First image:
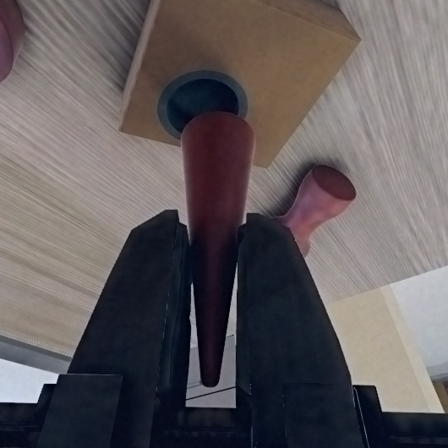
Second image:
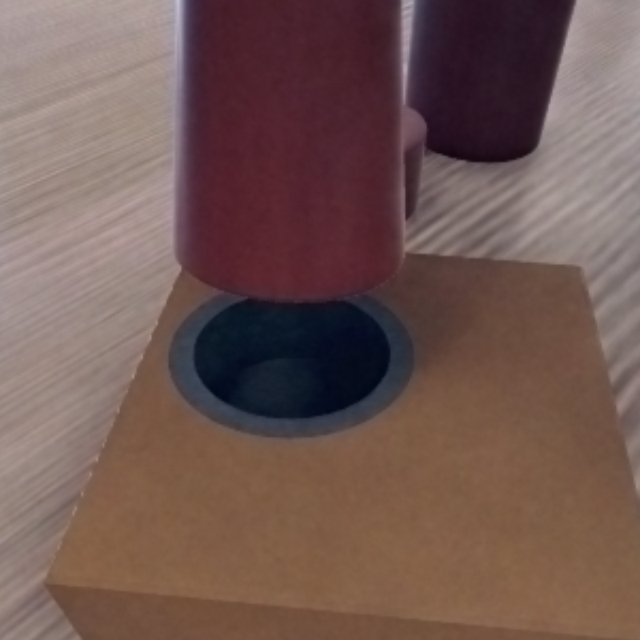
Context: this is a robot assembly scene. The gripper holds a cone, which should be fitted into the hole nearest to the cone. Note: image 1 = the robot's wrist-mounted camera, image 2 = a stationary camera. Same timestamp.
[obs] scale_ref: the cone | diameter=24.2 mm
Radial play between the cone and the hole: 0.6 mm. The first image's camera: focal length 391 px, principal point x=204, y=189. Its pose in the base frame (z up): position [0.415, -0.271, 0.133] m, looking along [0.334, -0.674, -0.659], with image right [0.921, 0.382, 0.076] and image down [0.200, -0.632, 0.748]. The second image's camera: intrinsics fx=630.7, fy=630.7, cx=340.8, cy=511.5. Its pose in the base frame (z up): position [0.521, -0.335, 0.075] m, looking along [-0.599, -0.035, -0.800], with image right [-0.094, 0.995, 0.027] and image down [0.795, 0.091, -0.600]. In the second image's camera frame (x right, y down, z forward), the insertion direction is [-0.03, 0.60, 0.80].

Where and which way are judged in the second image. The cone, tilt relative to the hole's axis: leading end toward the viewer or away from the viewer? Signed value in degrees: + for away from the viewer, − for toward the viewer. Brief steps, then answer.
Leading end at x=290, y=249
10 mm back along its center line: x=290, y=143
If it were straight, that would be at x=286, y=149
The difference has a component of 6.1 px away from the viewer
At about 4.83 px/mm, that's 6.1 / 4.83 = 1.3 mm
Its rear end leans asin(1.3 / 10) = 7° that way, so its leading end points toward the viewer
Final answer: -7
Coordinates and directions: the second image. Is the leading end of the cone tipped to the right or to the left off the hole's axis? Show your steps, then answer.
Leading end at x=290, y=249
10 mm back along its center line: x=290, y=143
If it were straight, that would be at x=286, y=149
The difference has a component of 4.5 px to the right
At about 10.67 px/mm, that's 4.5 / 10.67 = 0.4 mm
Its rear end leans asin(0.4 / 10) = 2° that way, so its leading end points to the left
Final answer: Left
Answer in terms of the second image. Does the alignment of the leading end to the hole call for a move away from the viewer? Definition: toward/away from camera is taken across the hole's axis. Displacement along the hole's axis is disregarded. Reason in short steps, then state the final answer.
The second image: leading end at x=290, y=249, hole at x=292, y=349
The first image: leading end at x=217, y=142, hole at x=202, y=110
Let g be the gap along the axis, d the offset away from the second image's camera, and s the offset to the right in the second image
s ≈ 0.2 mm
In the second image it looks 10.3 mm out along the axis: 0.78 g + 0.62 d = 10.3
In the first image it looks 3.6 mm across the axis (right is positive): -0.95 d + 0.31 s = 3.6
Solving: g = 16.2 mm, d = -3.7 mm
Final answer: Yes
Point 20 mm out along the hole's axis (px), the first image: x=207, y=149
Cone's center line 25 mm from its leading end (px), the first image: x=216, y=197
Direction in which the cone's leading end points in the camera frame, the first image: [0.04, -0.70, 0.71]
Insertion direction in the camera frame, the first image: [-0.08, -0.75, 0.66]
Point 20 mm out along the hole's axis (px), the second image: x=285, y=195
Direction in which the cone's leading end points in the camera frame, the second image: [-0.06, 0.70, 0.71]
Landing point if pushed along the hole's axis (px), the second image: x=295, y=368
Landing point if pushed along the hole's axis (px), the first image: x=213, y=111
